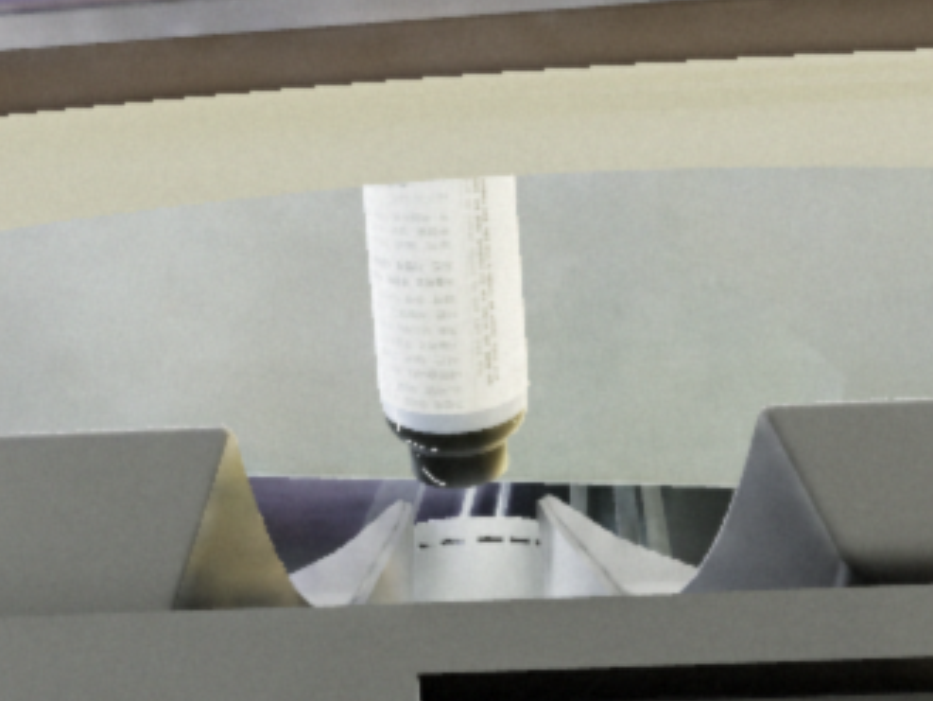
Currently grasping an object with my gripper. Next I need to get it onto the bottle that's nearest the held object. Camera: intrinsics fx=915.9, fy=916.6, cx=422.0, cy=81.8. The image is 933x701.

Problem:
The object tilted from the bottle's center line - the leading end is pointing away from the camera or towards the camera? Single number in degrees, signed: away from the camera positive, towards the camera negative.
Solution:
37
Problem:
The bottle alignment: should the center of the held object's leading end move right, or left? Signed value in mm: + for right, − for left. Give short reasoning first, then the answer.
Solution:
Leading end at [476, 525], bottle at [459, 463]
Gap along the axis ≈ 10.8 mm
Pushed straight on, it lands at [471, 462]
Its miss has a component of 12.2 px right
Scale that way ≈ 6.09 px/mm
Offset = 12.2 / 6.09 = 2.0 mm
So: -2.0
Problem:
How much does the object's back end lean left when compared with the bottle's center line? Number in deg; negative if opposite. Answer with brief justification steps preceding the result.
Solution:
Leading end at [476, 525]
10 mm back along its center line: [480, 594]
If it were straight, that would be at [480, 583]
The difference has a component of 1.8 px left
At about 6.16 px/mm, that's 1.8 / 6.16 = 0.3 mm
Its back end leans asin(0.3 / 10) = 2° that way, so its leading end points right
So: 2
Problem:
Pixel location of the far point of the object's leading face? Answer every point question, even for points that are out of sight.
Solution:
[475, 534]
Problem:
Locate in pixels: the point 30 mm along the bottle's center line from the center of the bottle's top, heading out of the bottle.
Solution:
[472, 638]
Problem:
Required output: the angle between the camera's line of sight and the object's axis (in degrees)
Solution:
83
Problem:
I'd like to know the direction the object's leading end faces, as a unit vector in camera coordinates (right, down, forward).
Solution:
[-0.02, -0.84, 0.54]
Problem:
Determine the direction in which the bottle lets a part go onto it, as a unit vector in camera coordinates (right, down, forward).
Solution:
[-0.07, -0.99, -0.07]
